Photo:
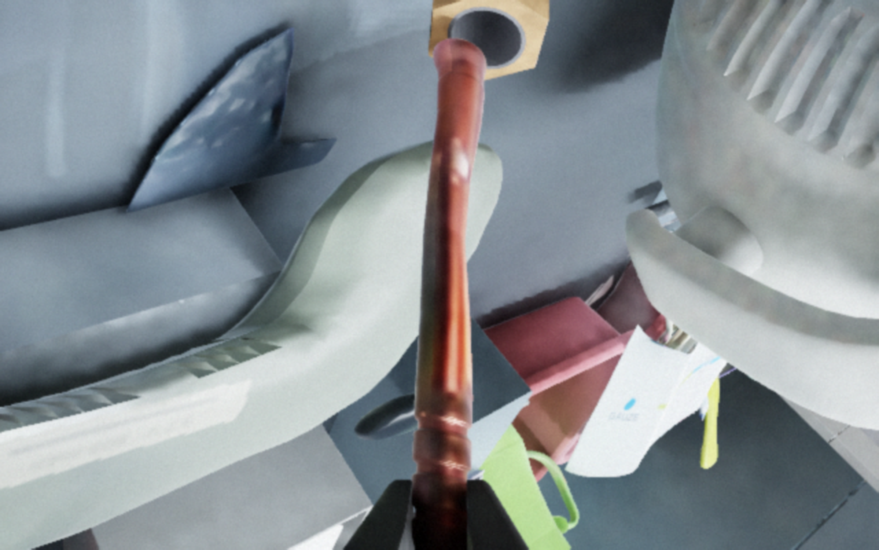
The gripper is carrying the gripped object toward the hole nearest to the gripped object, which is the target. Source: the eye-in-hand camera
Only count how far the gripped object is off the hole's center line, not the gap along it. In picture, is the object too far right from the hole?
No

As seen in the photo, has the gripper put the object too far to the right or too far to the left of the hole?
It has put it too far to the left.

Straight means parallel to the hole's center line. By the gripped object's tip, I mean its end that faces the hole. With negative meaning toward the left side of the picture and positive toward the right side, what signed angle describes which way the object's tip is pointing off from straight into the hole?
-2°

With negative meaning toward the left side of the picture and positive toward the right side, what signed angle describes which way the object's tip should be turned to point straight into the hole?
+2°

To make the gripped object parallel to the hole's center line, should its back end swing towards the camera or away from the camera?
towards
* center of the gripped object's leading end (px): [459, 53]
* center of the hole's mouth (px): [485, 39]
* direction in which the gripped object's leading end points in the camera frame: [0.05, -0.93, 0.37]
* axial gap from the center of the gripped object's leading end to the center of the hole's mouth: 3.6 mm
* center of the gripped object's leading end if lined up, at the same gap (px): [485, 54]
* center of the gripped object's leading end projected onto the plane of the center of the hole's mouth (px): [460, 39]
